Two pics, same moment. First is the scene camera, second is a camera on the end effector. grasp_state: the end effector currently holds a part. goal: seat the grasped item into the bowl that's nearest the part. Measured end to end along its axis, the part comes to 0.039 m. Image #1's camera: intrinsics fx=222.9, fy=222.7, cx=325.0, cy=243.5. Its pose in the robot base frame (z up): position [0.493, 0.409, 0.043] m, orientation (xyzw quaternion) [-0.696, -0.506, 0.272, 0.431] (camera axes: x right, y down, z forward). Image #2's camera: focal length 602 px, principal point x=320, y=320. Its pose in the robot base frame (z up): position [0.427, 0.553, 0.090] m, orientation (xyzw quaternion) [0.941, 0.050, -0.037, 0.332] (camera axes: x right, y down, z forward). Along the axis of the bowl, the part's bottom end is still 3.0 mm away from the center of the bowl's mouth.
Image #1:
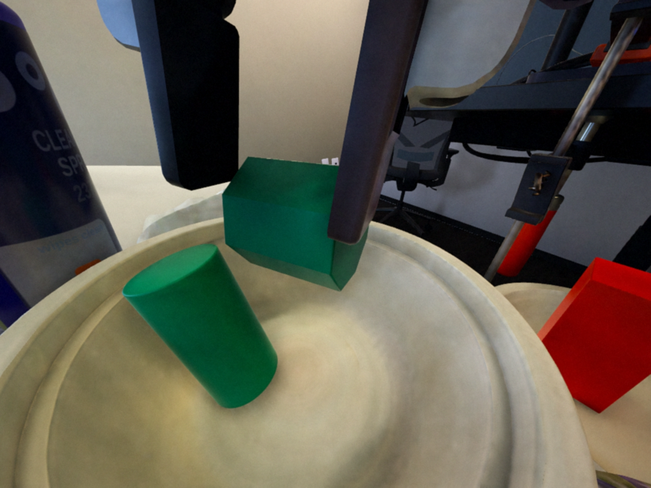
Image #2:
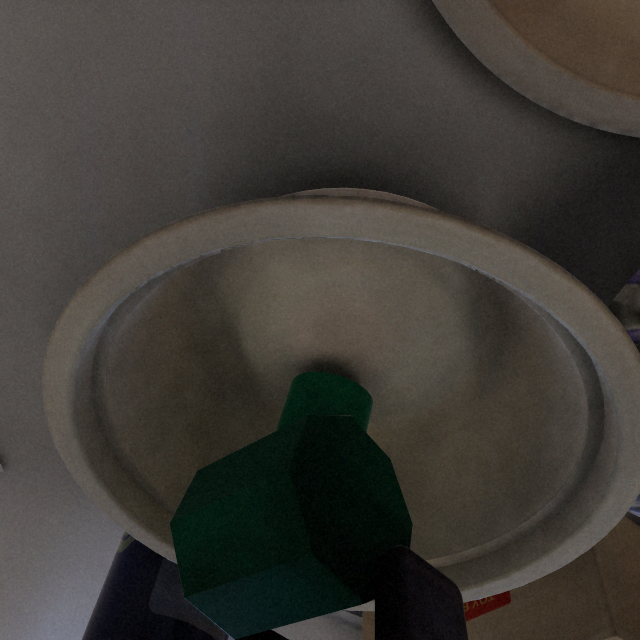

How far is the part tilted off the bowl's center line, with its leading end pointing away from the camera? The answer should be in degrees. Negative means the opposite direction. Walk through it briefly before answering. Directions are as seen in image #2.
Leading end at x=313, y=462
30 mm back along its center line: x=280, y=564
If it were straight, that would be at x=297, y=574
The difference has a component of 6.0 px closer to the camera
At about 2.38 px/mm, that's 6.0 / 2.38 = 2.5 mm
Its rear end leans asin(2.5 / 30) = 5° that way, so its leading end points farther from the camera
Answer: 5
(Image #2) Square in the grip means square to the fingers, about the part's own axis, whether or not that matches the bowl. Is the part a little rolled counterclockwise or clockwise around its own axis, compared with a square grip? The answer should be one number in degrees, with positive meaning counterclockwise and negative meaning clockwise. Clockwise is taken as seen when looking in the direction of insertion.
-6
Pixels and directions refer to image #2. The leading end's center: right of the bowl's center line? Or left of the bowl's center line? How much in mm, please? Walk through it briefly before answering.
Leading end at x=313, y=462, bowl at x=334, y=465
Gap along the axis ≈ 3.0 mm
Pushed straight in, it lands at x=314, y=453
Its miss has a component of 21.3 px left
Scale that way ≈ 3.82 px/mm
Offset = 21.3 / 3.82 = 5.6 mm
Answer: left, 5.6 mm
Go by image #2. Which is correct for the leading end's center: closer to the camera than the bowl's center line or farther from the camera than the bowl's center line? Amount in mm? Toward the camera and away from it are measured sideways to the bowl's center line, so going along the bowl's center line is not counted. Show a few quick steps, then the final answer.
Image #2: leading end at x=313, y=462, bowl at x=334, y=465
Image #1: leading end at x=302, y=267, bowl at x=296, y=284
Let g be the gap along the axis, d the offset away from image #2's camera, and s the offset to the right in image #2
s ≈ -5.6 mm
In image #2 it looks -0.1 mm out along the axis: 0.79 g + 0.61 d + 0.01 s = -0.1
In image #1 it looks 2.6 mm across the axis (right is positive): -0.97 d + 0.22 s = 2.6
Solving: g = 3.0 mm, d = -4.0 mm
Answer: closer, 4.0 mm
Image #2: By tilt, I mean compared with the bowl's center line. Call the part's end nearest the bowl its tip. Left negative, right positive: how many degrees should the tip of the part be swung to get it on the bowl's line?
-7°
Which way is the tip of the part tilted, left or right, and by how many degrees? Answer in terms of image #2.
Right, 7 degrees
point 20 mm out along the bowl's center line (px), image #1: x=295, y=236
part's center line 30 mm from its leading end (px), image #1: x=307, y=189
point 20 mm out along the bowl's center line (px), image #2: x=327, y=533
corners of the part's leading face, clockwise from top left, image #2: x=237, y=463, x=347, y=410, x=394, y=462, x=283, y=507
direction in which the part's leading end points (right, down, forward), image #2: [0.22, -0.53, 0.82]
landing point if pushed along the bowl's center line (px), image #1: x=302, y=274
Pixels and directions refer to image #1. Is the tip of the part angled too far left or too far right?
Too far left
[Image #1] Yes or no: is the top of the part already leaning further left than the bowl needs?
no
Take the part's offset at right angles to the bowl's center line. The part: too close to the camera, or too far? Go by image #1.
Too far
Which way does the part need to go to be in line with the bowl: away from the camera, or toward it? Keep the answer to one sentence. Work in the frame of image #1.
It needs to go toward the camera.
